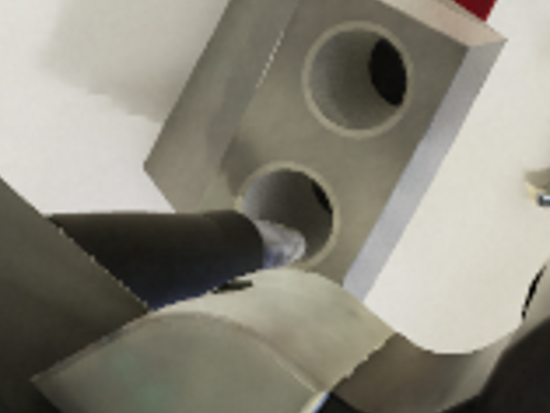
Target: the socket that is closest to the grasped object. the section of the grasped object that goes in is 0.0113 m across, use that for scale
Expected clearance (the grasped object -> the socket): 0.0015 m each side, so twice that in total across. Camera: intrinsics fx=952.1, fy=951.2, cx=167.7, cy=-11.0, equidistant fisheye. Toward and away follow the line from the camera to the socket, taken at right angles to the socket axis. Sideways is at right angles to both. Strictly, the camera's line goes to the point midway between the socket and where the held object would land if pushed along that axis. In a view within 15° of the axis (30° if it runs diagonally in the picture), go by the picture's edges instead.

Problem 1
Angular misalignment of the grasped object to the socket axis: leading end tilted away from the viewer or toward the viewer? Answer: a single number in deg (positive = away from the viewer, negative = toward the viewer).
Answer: 0

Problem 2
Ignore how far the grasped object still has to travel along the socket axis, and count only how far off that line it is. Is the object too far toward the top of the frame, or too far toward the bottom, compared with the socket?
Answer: Too far toward the bottom

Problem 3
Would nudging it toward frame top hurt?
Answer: No
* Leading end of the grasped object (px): x=292, y=244
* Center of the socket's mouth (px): x=286, y=217
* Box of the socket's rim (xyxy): [241, 169, 332, 264]
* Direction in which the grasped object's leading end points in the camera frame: [0.55, 0.18, 0.82]
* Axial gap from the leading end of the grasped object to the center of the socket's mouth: 0.6 mm
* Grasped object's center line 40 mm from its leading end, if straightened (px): x=167, y=323
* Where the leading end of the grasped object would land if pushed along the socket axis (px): x=294, y=243
